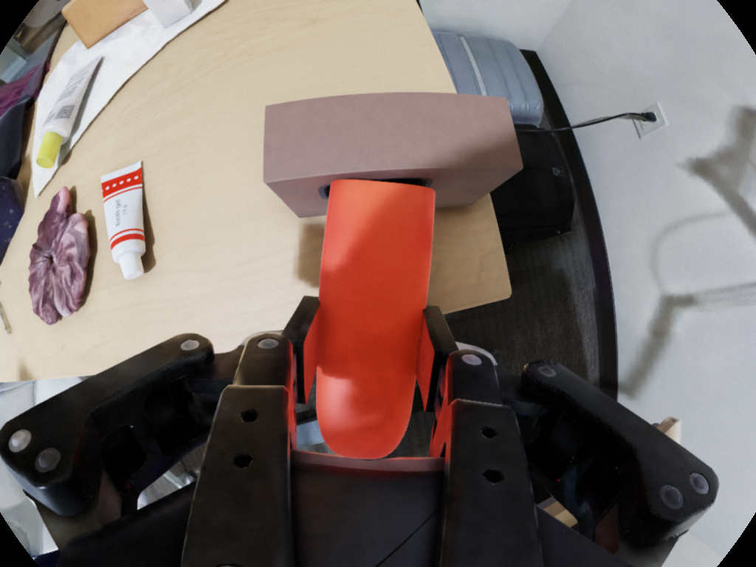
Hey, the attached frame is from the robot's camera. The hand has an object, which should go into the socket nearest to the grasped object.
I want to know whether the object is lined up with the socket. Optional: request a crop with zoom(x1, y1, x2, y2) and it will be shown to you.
zoom(220, 130, 620, 530)
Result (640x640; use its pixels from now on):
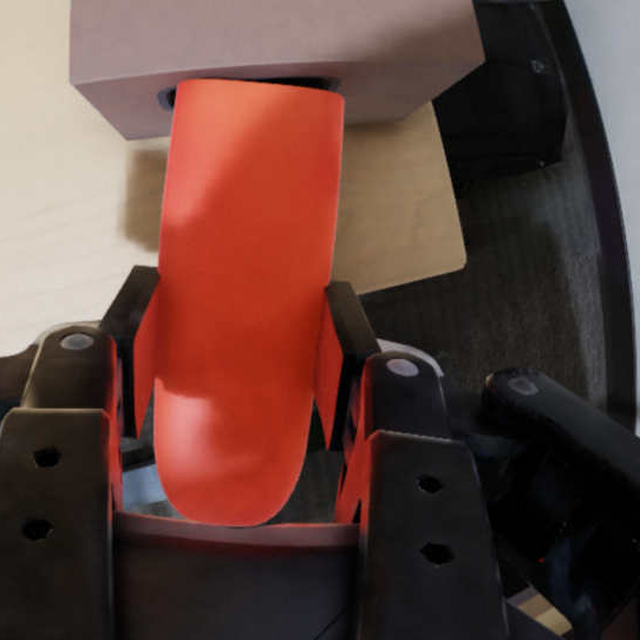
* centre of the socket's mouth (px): (248, 94)
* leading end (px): (260, 96)
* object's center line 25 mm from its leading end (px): (251, 195)
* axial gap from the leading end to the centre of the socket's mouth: 3.5 mm
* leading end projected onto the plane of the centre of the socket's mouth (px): (258, 83)
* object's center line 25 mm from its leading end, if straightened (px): (269, 195)
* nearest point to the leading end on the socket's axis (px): (249, 106)

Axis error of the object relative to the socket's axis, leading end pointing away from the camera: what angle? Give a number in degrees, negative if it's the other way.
+3

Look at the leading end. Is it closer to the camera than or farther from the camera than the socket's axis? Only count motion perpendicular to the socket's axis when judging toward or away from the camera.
closer

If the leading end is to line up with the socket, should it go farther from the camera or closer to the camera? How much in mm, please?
8.4 mm farther
